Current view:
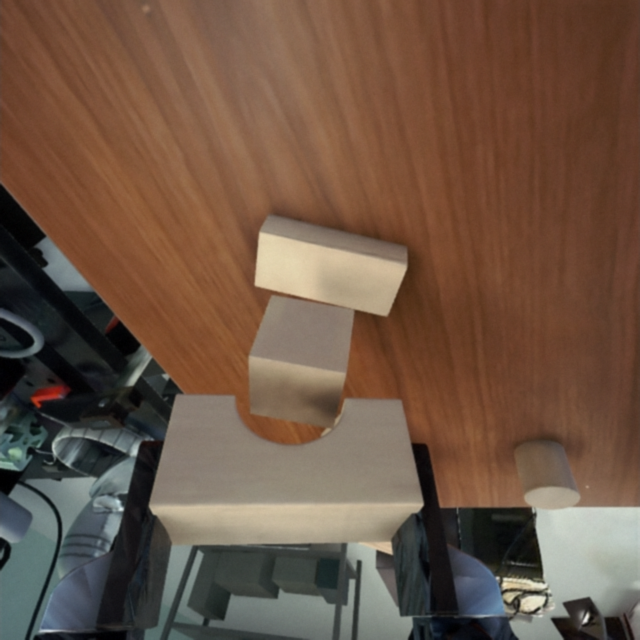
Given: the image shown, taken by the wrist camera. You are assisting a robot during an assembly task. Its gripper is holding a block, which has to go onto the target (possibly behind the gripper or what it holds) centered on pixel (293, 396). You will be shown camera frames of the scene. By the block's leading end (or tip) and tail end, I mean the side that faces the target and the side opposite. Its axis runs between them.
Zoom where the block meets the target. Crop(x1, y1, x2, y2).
crop(180, 300, 490, 610)
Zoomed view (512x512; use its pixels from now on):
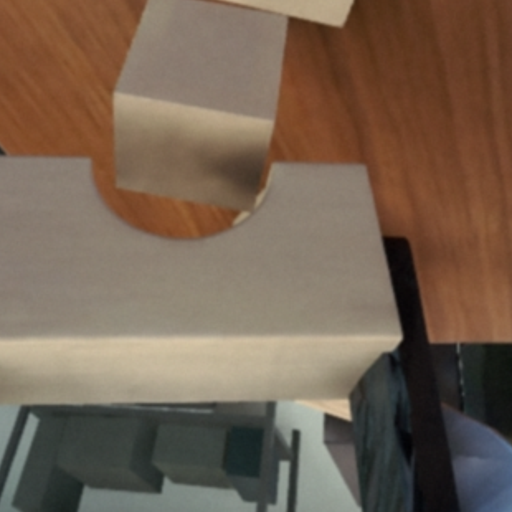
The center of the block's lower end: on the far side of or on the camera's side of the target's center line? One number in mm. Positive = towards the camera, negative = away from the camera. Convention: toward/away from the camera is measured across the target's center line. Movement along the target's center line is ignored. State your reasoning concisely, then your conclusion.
Leading end at (180, 202), target at (187, 158)
Gap along the axis ≈ 9.6 mm
Pushed straight on, it lands at (190, 158)
Its miss has a component of 0.6 px towards the camera
Scale that way ≈ 3.13 px/mm
Offset = 0.6 / 3.13 = 0.2 mm
Answer: 0.2
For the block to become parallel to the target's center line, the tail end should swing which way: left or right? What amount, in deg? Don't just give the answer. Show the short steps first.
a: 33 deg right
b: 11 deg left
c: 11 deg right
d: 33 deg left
Leading end at (180, 202)
20 mm back along its center line: (178, 316)
If it were straight, that would be at (154, 311)
The difference has a component of 24.7 px right
At about 6.36 px/mm, that's 24.7 / 6.36 = 3.9 mm
Its tail end leans asin(3.9 / 20) = 11° that way, so its leading end points left
Answer: b
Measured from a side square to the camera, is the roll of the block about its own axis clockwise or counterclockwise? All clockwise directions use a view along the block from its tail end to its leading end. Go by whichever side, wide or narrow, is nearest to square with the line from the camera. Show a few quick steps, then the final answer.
Across its leading end, its midline runs from (4, 199) to (346, 205)
Square to the camera, that would run from (6, 203) to (348, 201)
So it's rolled about 2° clockwise
Answer: Clockwise
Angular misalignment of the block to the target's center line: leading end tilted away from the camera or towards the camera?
Towards
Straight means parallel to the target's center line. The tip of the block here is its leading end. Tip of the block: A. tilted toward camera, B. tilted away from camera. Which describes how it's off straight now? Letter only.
A
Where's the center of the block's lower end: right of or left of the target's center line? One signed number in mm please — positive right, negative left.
0.5
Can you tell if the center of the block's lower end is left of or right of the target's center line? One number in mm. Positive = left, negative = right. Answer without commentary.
-0.5
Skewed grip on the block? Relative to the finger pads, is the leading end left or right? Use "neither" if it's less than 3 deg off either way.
neither
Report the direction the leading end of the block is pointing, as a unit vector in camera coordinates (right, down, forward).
[-0.04, -0.72, 0.69]
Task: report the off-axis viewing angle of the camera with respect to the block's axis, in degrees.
61 deg
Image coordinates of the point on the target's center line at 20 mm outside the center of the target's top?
(164, 255)
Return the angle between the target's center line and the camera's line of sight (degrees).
54 deg
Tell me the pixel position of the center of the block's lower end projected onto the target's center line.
(177, 202)
